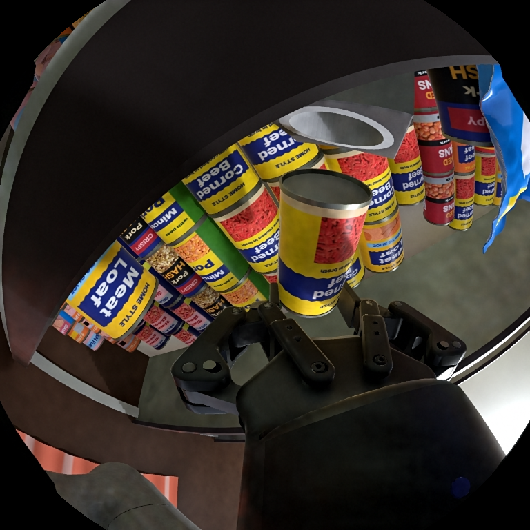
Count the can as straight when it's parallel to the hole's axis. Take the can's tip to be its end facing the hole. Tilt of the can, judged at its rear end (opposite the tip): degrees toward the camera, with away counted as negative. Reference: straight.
-24°
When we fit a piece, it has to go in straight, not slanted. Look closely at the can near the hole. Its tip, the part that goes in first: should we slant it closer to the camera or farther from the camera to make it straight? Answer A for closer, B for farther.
B
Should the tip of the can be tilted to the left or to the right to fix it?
The tip should be tilted to the right.
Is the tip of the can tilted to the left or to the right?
The tip is tilted to the left.
